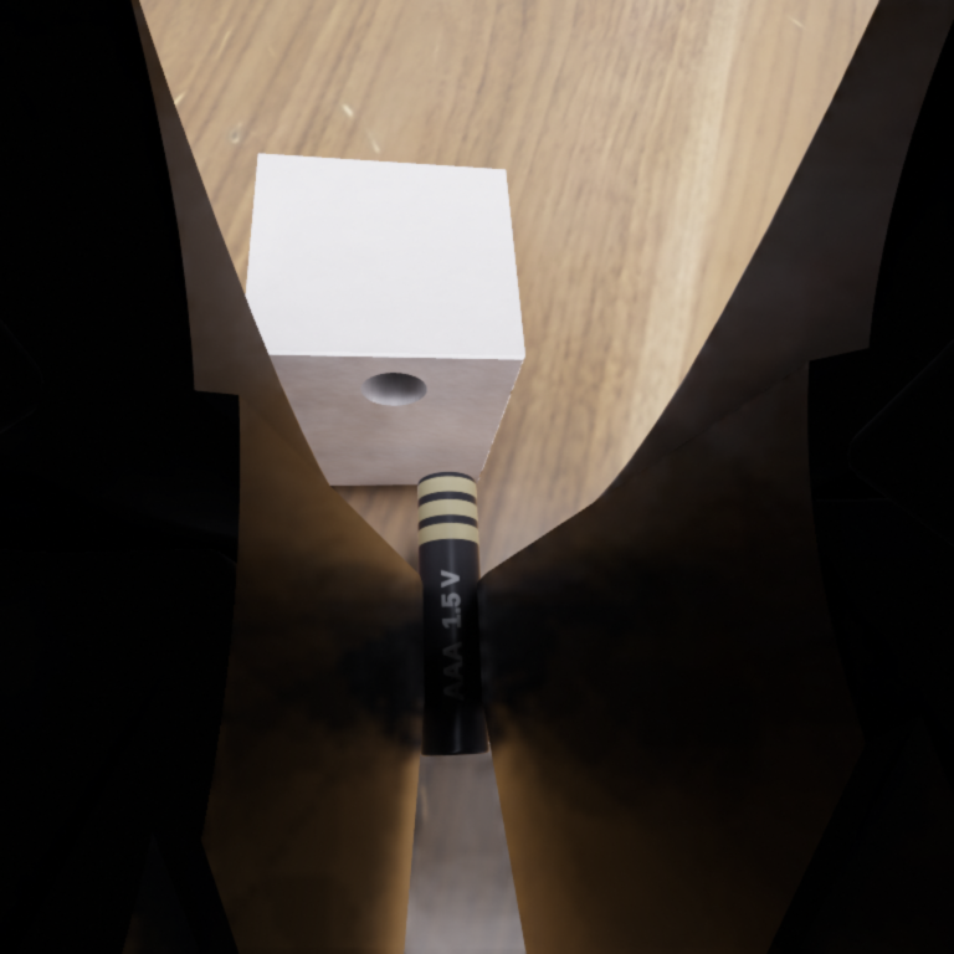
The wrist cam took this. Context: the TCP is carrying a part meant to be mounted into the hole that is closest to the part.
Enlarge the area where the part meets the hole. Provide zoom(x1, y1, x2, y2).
zoom(170, 270, 640, 740)
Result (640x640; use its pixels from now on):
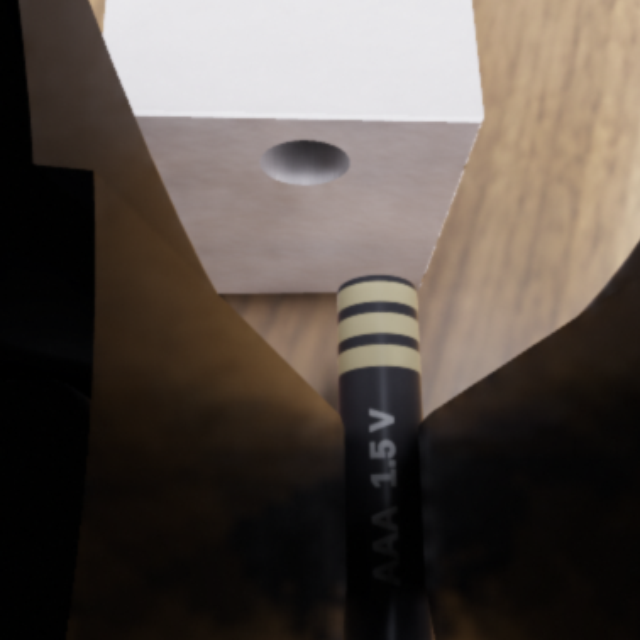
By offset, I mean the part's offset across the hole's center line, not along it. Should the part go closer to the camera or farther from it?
Closer
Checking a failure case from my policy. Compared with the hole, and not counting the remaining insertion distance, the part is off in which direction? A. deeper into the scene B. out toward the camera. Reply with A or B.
A
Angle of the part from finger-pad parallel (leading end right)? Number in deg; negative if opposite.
0
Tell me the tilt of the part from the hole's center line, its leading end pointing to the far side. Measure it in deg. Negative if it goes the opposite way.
1
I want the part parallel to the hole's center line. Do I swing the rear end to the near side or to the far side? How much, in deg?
1° to the far side
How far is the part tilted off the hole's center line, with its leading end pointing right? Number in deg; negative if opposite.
1
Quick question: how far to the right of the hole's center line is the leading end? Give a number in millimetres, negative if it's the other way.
8.6
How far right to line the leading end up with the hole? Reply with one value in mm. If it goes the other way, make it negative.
-8.6
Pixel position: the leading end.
(376,282)
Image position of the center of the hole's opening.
(305,163)
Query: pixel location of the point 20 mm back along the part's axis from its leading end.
(381,435)
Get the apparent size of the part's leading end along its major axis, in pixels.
79
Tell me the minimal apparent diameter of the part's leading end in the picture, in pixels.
31
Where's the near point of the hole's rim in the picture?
(302,140)
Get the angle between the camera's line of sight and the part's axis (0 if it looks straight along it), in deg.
67
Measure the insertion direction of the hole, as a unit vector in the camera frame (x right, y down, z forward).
[-0.06, -0.93, 0.37]
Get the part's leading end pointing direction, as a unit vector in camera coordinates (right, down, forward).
[-0.05, -0.92, 0.39]
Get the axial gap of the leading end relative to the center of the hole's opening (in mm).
14.0
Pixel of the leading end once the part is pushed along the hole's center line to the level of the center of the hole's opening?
(372,185)
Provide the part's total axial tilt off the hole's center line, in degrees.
2
